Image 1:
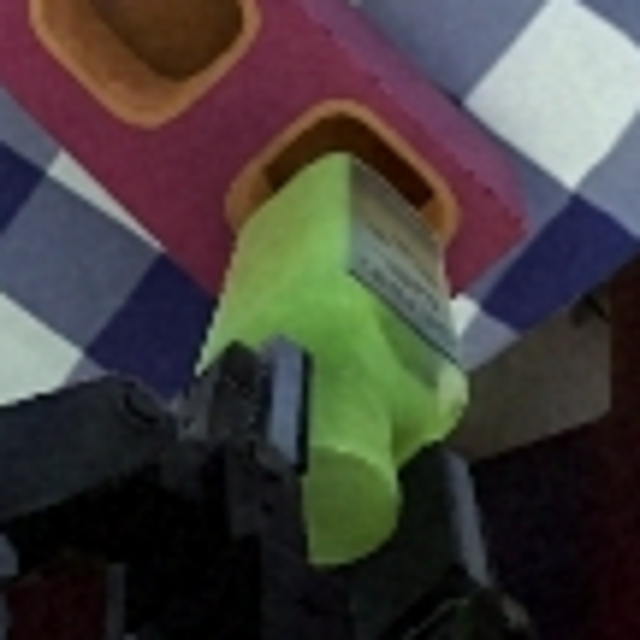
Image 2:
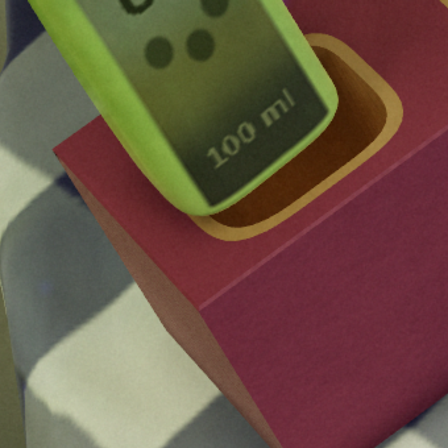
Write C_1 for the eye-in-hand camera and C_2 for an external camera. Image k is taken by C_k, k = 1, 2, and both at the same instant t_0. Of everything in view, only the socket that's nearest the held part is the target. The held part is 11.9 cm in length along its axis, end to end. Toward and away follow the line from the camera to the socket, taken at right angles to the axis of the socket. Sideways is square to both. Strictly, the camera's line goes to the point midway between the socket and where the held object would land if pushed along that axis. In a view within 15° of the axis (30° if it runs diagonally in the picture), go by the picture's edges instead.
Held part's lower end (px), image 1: (338, 245)
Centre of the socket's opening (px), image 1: (341, 211)
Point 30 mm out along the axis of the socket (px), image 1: (331, 255)
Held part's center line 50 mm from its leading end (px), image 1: (335, 335)
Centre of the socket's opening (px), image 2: (274, 135)
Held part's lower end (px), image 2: (235, 126)
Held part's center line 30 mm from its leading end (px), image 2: (168, 28)
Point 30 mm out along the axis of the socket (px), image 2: (214, 29)
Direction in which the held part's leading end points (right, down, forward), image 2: [0.39, 0.58, 0.71]
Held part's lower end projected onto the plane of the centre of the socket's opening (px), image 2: (241, 136)
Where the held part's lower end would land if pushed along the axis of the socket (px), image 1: (339, 241)
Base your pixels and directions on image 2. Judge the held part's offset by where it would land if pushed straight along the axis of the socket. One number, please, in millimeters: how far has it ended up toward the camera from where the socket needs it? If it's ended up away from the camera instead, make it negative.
-4.7 mm
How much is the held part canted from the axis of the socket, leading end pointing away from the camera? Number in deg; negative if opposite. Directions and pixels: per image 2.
2
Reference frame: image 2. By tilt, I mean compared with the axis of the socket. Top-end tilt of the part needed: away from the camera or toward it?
The top end needs tilting 2° away from the camera.
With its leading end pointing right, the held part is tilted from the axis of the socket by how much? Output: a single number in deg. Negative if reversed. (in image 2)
3
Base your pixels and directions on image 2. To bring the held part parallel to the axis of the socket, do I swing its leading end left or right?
Left
